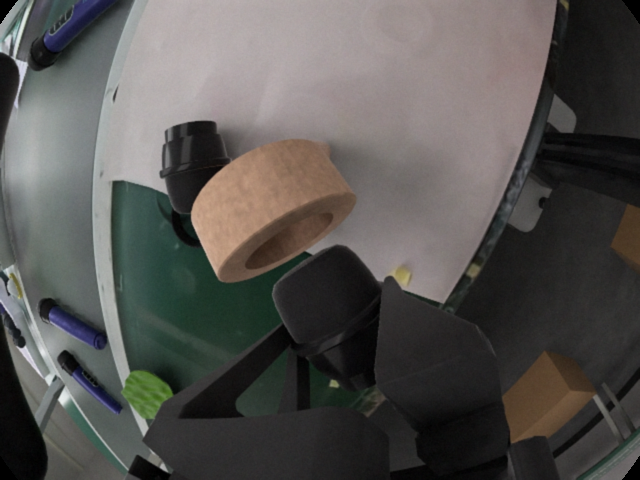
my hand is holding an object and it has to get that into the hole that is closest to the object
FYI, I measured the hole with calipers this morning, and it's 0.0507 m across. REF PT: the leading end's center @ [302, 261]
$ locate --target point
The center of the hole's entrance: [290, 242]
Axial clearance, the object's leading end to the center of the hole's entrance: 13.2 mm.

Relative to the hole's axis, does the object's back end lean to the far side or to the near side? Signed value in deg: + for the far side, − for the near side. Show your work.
Leading end at [302, 261]
50 mm back along its center line: [363, 350]
If it were straight, that would be at [363, 356]
The difference has a component of 4.1 px to the far side
At about 0.55 px/mm, that's 4.1 / 0.55 = 7.5 mm
Its back end leans asin(7.5 / 50) = 9° that way, so its leading end points to the near side
Answer: +9

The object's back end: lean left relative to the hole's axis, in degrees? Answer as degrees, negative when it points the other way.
-2

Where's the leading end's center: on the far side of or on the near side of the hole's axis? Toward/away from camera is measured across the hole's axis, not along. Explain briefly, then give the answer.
Leading end at [302, 261], hole at [290, 242]
Gap along the axis ≈ 13.2 mm
Pushed straight in, it lands at [288, 236]
Its miss has a component of 6.9 px to the near side
Scale that way ≈ 0.53 px/mm
Offset = 6.9 / 0.53 = 13.0 mm
Answer: Near side
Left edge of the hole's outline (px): [247, 269]
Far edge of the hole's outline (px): [295, 251]
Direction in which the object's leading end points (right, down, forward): [-0.55, -0.83, 0.04]
